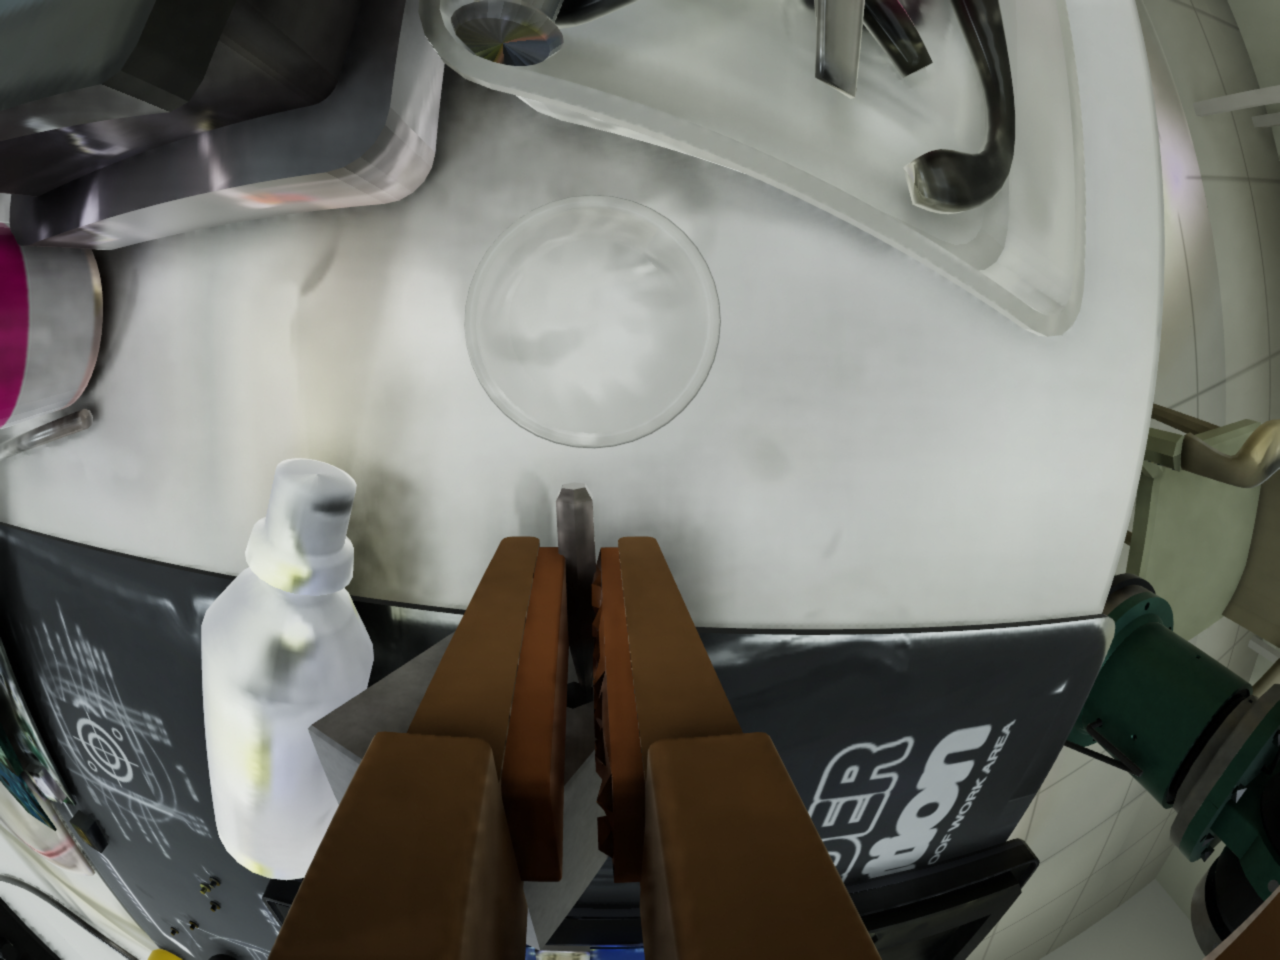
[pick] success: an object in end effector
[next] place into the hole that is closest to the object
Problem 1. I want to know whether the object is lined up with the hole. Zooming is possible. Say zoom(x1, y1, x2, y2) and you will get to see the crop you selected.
zoom(420, 480, 750, 810)
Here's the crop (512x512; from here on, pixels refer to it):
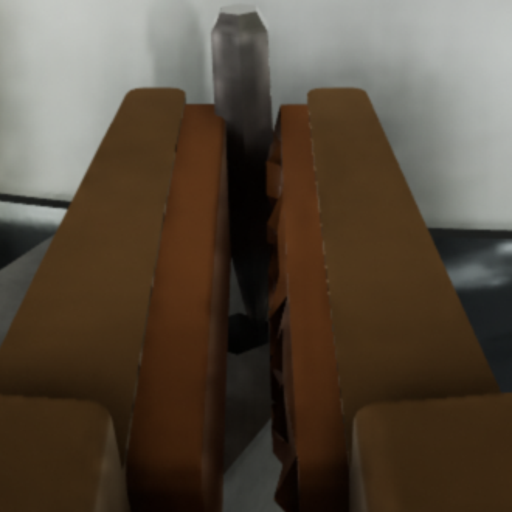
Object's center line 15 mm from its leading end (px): (246, 158)
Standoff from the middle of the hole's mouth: 1 mm
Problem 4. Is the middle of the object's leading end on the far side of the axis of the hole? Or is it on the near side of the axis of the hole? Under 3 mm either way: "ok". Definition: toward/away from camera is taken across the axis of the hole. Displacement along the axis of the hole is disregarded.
ok
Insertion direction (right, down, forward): [0.00, 0.96, 0.27]
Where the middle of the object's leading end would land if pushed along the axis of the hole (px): (258, 331)
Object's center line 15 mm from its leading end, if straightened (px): (248, 159)
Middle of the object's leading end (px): (257, 325)
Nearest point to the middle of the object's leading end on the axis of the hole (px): (237, 326)
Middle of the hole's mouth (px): (238, 333)
